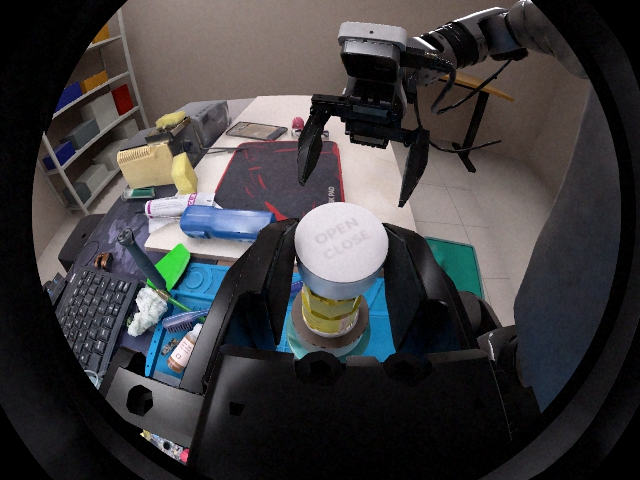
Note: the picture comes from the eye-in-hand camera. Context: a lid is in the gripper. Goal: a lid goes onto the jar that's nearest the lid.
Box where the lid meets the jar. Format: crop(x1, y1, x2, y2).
crop(300, 200, 440, 340)
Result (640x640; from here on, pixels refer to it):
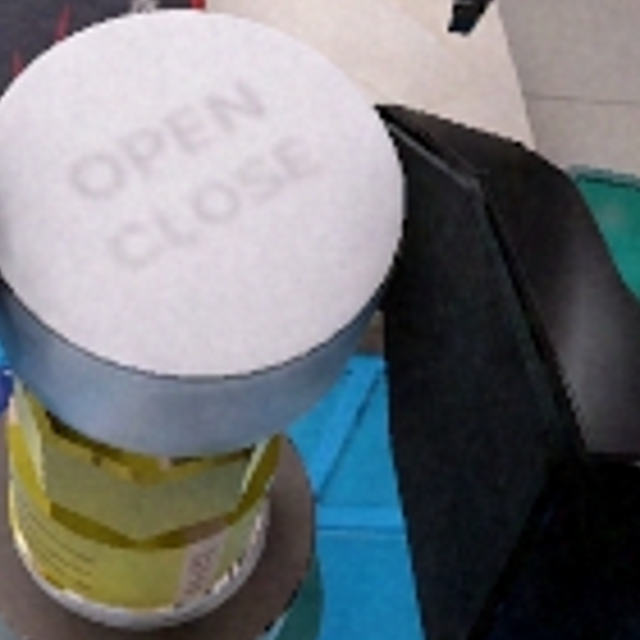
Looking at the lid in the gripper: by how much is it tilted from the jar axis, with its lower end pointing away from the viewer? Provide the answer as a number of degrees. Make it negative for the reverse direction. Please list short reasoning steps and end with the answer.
If it were straight, the lid would be seen about 36° from end-on
It's seen about 28° from end-on
Its rear end leans 36 - 28 = 8° toward the viewer, so its lower end points away from the viewer
Answer: 8
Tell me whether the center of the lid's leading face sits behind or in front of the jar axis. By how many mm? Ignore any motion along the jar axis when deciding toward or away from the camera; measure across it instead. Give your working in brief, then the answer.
Lower end at (177, 276), jar at (151, 360)
Gap along the axis ≈ 21.7 mm
Pushed straight on, it lands at (161, 396)
Its miss has a component of 33.9 px toward the viewer
Scale that way ≈ 7.98 px/mm
Offset = 33.9 / 7.98 = 4.2 mm
Answer: in front, 4.2 mm
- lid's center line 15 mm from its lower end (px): (190, 188)
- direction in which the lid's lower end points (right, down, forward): [0.00, 0.53, 0.85]
